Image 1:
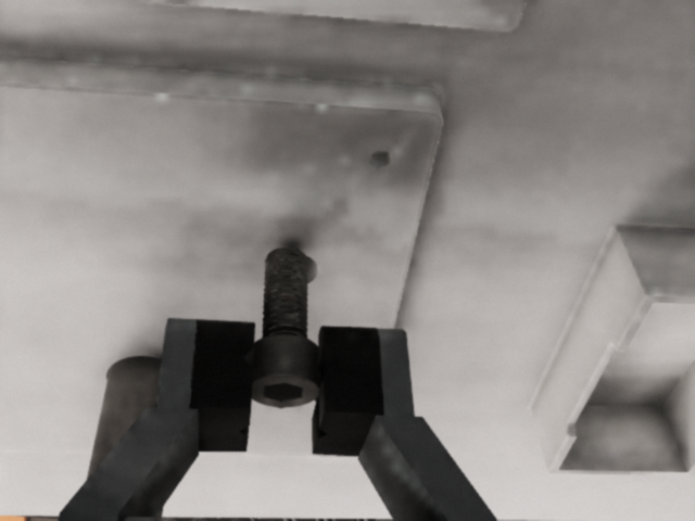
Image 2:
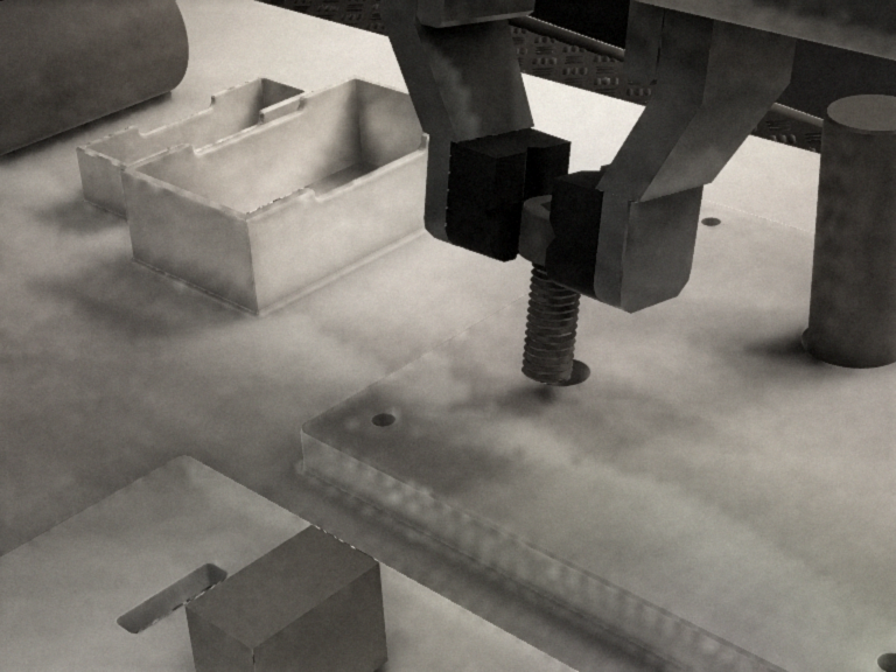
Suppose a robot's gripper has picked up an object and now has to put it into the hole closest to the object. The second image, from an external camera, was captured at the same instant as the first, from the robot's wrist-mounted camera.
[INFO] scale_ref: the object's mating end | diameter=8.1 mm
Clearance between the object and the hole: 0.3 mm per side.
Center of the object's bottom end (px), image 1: (286, 258)
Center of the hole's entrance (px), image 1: (296, 270)
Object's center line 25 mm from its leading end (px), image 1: (284, 375)
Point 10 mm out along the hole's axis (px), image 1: (296, 307)
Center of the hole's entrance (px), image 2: (562, 371)
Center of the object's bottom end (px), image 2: (546, 374)
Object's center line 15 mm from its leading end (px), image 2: (555, 287)
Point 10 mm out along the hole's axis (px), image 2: (561, 319)
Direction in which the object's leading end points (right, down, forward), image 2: [-0.07, 0.92, 0.38]
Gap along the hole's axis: 3.7 mm
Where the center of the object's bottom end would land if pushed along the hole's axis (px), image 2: (546, 393)
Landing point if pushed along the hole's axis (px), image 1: (286, 245)
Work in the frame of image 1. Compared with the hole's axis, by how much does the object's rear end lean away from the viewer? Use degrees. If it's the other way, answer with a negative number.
+10
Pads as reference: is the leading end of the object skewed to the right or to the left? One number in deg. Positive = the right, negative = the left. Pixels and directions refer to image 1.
0
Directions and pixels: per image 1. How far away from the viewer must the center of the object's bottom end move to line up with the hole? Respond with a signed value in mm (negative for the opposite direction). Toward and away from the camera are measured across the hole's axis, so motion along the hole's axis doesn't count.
+7.0
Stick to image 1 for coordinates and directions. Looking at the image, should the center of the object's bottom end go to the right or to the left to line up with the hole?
Right
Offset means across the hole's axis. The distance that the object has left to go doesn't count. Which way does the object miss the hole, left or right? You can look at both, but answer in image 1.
left
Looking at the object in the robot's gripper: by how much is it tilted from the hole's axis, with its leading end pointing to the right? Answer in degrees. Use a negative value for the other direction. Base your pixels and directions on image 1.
+1
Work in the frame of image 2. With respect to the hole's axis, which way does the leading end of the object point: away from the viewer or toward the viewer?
Toward
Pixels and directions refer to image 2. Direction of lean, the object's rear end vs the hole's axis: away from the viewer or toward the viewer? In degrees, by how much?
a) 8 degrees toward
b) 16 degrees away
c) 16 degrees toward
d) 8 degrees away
d
